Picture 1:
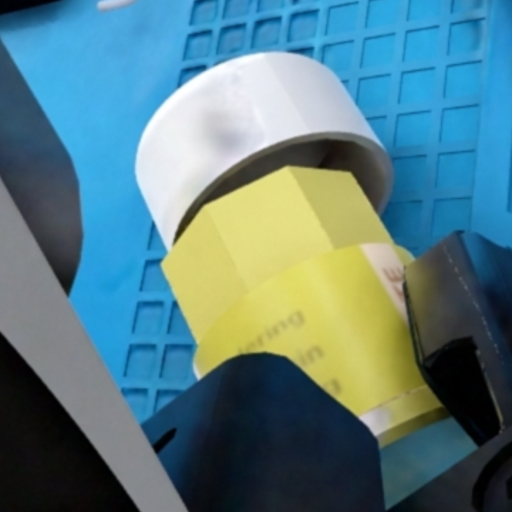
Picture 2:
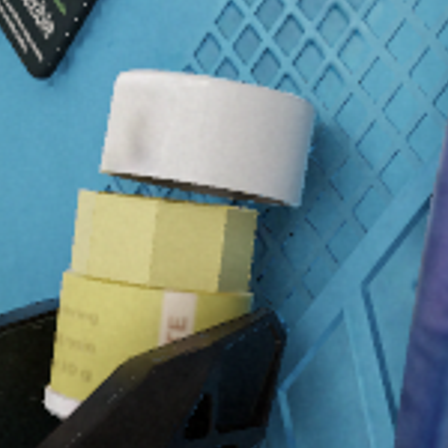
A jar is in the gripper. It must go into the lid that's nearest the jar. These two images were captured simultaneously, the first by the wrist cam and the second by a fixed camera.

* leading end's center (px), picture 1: (263, 237)
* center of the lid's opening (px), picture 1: (286, 220)
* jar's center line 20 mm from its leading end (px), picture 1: (327, 356)
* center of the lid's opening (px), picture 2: (199, 189)
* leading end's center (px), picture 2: (167, 199)
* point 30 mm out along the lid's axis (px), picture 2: (169, 362)
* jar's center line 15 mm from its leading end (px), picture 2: (157, 286)
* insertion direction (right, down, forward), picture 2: [0.17, -0.98, 0.03]
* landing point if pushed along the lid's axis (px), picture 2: (170, 184)
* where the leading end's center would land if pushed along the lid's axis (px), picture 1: (255, 223)

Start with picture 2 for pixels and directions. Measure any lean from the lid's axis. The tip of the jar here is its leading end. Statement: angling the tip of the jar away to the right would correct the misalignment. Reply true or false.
true

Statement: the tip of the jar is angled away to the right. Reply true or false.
false

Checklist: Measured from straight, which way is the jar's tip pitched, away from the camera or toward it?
The tip is pitched 4° toward the camera.

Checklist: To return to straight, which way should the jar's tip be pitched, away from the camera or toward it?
The tip should be pitched 4° away from the camera.

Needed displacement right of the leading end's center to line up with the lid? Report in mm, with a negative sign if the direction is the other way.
+5

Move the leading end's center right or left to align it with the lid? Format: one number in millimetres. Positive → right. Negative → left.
+5
